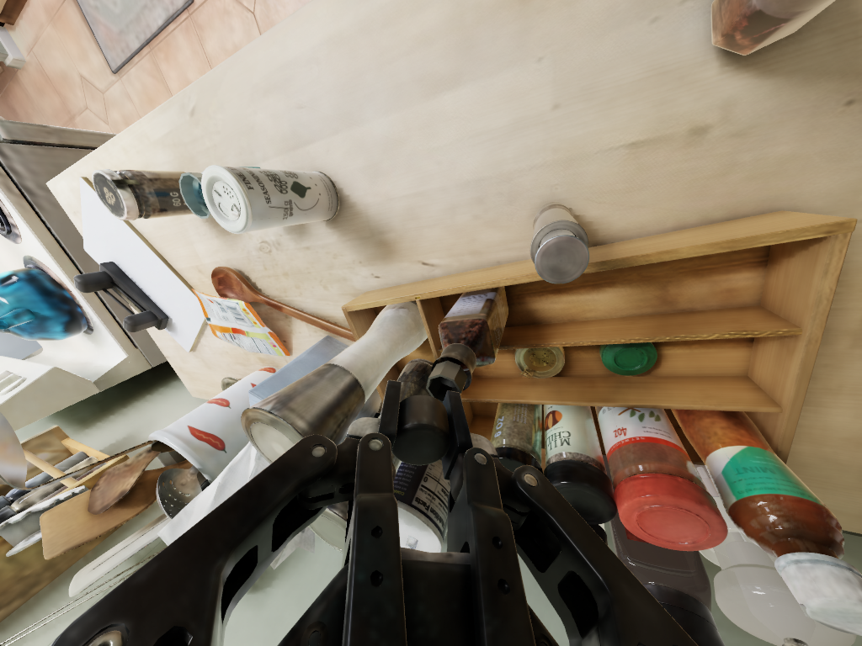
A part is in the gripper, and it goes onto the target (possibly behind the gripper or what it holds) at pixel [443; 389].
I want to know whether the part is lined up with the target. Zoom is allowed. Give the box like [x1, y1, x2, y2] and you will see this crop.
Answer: [370, 330, 520, 480]
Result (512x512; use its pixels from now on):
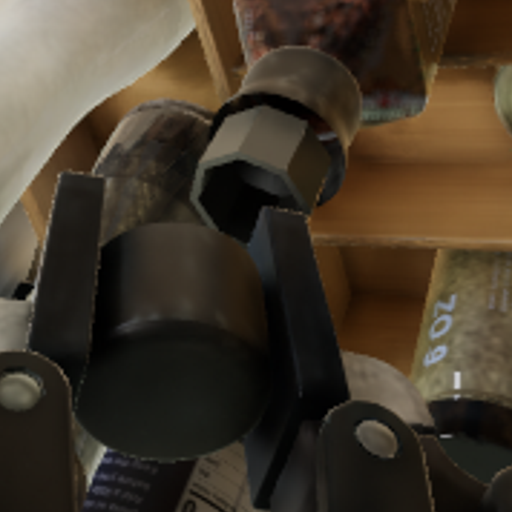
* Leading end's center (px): (171, 289)
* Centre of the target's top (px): (248, 204)
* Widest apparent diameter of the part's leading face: 180 px
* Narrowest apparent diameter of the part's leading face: 130 px
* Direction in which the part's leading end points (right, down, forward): [-0.03, -0.46, 0.89]
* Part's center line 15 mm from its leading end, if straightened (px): (127, 370)
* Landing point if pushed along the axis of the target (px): (228, 185)
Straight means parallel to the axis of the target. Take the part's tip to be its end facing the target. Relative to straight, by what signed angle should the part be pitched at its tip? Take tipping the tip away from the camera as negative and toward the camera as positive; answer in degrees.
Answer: +8°
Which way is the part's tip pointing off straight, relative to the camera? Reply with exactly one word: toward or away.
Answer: away
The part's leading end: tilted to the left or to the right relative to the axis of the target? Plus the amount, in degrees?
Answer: Left, 22°
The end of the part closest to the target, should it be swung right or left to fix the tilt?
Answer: It should be swung right.
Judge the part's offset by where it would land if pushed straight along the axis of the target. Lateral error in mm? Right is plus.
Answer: -5 mm
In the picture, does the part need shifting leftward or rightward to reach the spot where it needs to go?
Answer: It needs shifting rightward.
